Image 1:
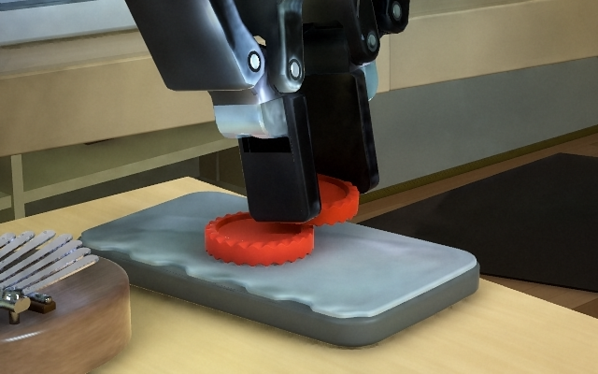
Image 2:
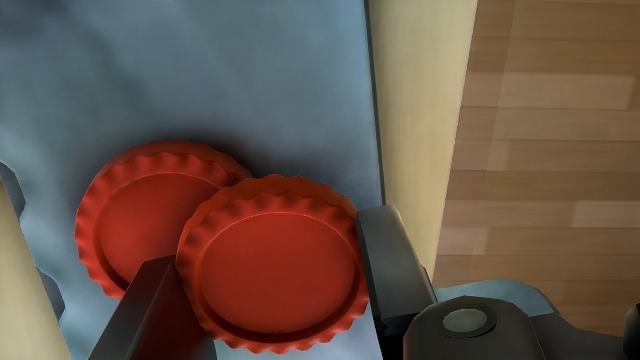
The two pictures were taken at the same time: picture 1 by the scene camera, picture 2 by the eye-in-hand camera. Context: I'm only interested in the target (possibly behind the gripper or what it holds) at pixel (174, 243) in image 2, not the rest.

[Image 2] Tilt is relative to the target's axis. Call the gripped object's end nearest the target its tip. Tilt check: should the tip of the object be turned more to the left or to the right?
right

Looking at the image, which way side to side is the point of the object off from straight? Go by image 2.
Left

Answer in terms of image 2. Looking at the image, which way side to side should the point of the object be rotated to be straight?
Right

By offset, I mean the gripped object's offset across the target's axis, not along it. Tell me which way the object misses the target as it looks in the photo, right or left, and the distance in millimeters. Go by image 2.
Right, 16.9 millimeters

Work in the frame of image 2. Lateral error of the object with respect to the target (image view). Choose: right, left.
Right

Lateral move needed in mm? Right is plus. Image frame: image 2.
-16.9 mm

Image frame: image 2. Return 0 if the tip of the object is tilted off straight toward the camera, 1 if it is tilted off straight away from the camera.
0
